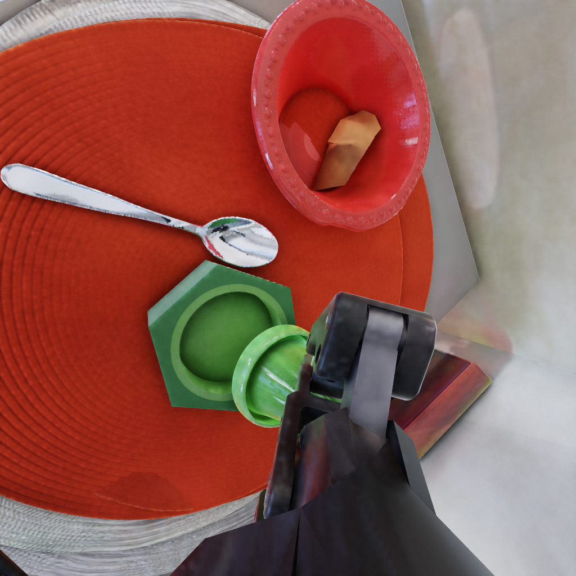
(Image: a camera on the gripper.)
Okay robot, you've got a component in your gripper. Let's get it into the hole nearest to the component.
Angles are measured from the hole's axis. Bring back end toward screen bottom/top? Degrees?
Toward screen top, 2°

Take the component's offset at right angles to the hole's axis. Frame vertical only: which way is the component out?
Toward the bottom

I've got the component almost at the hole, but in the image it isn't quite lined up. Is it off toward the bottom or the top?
bottom

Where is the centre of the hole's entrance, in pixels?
(235, 343)

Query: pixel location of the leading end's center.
(277, 372)

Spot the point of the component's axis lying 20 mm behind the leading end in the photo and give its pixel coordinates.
(294, 385)

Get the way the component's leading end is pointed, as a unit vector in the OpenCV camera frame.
[-0.57, -0.18, 0.80]

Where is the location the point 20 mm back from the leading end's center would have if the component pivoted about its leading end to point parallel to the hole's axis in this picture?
(290, 385)

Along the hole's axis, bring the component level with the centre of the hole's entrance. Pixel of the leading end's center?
(271, 366)

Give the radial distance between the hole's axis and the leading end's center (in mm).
34 mm
